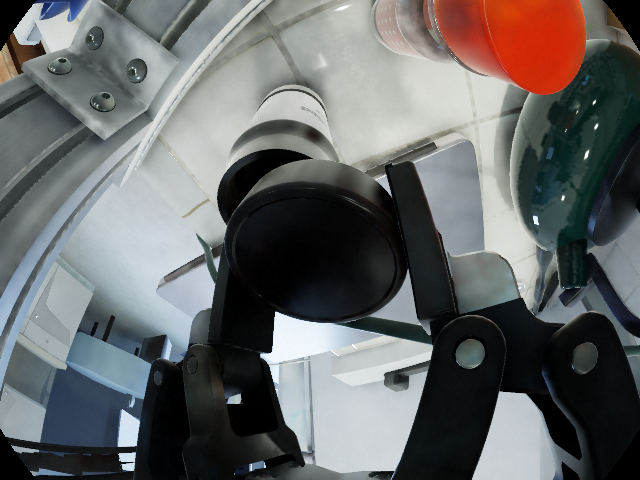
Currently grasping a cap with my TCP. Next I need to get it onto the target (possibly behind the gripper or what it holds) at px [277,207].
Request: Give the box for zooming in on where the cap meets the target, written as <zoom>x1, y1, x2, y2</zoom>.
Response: <zoom>90, 20, 430, 360</zoom>
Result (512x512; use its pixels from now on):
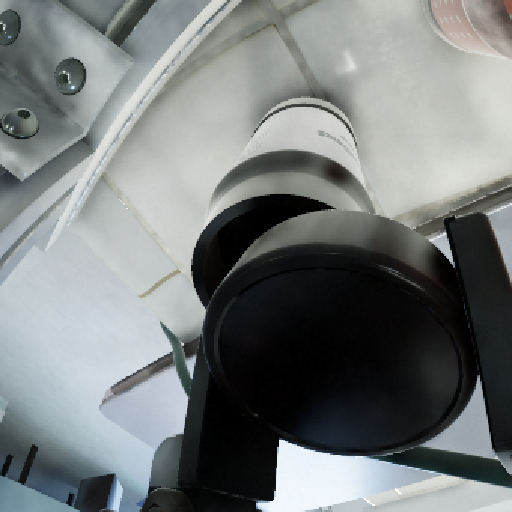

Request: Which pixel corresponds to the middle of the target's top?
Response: [283, 281]

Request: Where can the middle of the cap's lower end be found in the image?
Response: [346, 325]

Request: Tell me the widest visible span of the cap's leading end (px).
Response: 242 px

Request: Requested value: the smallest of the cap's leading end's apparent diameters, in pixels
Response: 195 px

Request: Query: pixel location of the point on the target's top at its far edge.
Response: [284, 348]

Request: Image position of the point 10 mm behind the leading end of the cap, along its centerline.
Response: [337, 363]

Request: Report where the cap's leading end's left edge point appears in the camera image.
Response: [231, 307]

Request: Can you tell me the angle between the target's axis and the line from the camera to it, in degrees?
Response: 37 degrees

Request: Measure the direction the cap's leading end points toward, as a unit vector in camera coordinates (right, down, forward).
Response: [0.15, -0.62, 0.77]

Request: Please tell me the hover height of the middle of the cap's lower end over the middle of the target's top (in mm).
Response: 13.9 mm

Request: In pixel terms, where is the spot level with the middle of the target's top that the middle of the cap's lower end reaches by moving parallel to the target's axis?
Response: [344, 280]

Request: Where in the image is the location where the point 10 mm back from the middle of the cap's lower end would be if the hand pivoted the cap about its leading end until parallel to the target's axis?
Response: [349, 367]

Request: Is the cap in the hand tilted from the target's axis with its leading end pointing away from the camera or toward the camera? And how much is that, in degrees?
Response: Away, 4 degrees

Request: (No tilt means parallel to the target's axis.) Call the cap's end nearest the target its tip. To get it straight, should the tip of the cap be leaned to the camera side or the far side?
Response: Lean it 4° to the camera side.

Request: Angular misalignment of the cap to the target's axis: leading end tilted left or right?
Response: Right

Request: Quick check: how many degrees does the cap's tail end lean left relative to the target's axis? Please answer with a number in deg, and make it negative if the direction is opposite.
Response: 11

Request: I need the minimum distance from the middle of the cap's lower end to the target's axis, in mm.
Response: 12.9 mm
